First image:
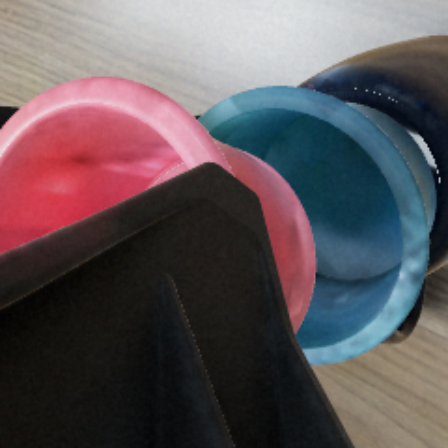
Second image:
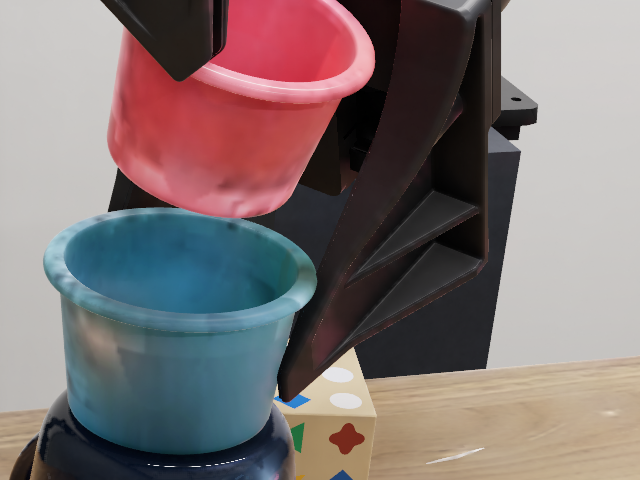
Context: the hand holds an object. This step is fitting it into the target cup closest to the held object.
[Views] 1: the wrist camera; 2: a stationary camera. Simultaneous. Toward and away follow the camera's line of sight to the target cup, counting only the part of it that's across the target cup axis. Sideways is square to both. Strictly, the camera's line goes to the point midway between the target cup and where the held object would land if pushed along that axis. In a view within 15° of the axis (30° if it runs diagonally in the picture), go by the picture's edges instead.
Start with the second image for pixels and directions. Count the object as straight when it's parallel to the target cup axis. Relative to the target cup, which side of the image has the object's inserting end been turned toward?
Left

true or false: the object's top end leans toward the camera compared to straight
true

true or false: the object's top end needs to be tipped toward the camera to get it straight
false

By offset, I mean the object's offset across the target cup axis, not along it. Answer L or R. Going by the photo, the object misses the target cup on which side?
R

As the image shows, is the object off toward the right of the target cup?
Yes

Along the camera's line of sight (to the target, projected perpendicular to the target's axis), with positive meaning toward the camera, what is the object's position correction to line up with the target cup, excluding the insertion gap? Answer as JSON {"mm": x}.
{"mm": 1}

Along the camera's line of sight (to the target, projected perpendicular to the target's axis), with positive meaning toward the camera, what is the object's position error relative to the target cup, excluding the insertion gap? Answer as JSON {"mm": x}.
{"mm": -1}
